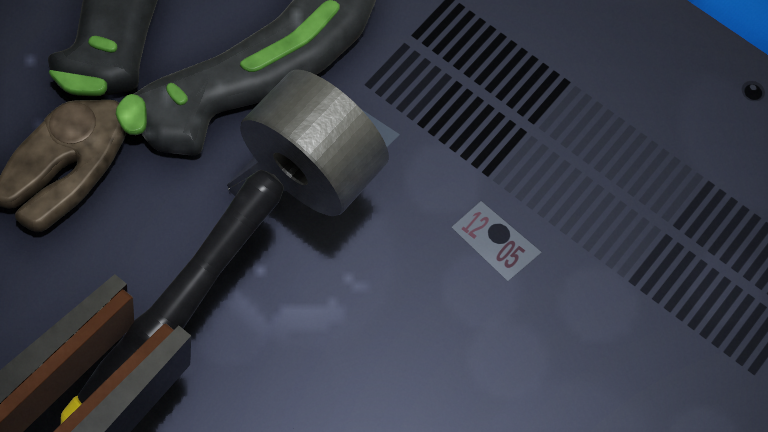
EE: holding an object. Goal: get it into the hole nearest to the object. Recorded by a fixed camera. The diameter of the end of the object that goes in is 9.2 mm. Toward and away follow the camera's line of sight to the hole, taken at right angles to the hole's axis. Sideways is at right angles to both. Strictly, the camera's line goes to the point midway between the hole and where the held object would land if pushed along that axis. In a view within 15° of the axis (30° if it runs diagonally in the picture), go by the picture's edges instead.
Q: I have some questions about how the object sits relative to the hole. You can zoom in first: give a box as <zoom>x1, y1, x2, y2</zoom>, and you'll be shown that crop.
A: <zoom>150, 110, 350, 310</zoom>
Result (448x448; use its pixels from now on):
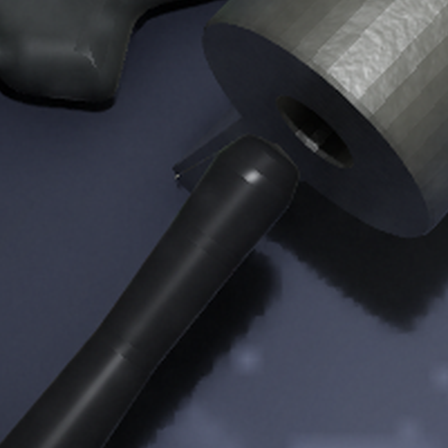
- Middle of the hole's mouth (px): (314, 132)
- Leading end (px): (279, 145)
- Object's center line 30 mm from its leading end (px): (107, 372)
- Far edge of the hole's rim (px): (304, 143)
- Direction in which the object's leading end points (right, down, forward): [0.60, -0.80, 0.04]
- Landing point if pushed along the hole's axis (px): (295, 128)

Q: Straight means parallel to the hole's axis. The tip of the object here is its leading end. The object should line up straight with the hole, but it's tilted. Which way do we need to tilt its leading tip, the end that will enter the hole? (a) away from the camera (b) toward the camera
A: a

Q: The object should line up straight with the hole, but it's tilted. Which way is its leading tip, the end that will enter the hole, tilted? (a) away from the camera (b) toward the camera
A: b

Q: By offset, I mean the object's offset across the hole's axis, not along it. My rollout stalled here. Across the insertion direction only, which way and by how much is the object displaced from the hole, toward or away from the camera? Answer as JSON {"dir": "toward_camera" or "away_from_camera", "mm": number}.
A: {"dir": "away_from_camera", "mm": 4}

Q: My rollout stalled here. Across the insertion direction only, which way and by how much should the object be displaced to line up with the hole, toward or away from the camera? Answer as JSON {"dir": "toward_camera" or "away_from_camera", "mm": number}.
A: {"dir": "toward_camera", "mm": 4}

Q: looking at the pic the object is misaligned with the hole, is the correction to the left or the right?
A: to the right

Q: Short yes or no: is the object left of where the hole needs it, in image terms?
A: Yes

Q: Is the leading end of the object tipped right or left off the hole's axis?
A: Left

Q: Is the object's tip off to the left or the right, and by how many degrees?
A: The left, 6°
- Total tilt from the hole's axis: 17 degrees
